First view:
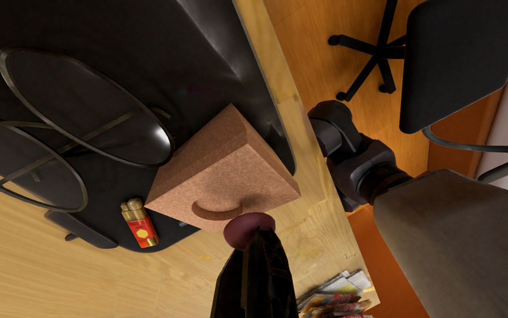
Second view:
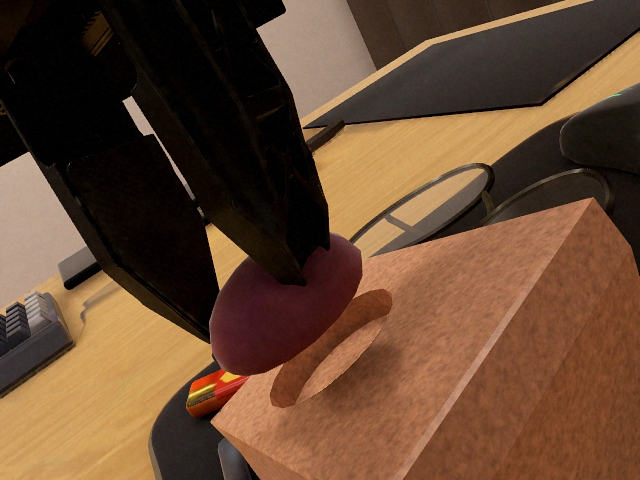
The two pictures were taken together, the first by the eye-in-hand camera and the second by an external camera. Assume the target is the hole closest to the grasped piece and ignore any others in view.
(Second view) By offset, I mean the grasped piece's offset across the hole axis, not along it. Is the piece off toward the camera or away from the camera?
toward the camera
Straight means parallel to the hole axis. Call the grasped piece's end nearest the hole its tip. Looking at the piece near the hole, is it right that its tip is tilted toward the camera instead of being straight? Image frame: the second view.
No
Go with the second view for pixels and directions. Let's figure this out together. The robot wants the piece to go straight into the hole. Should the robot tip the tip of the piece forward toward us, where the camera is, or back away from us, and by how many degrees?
Forward toward us, 8 degrees.
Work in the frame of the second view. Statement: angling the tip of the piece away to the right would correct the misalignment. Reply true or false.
true
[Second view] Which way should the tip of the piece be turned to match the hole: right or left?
Right
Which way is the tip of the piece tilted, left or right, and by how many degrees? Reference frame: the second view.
Left, 2 degrees
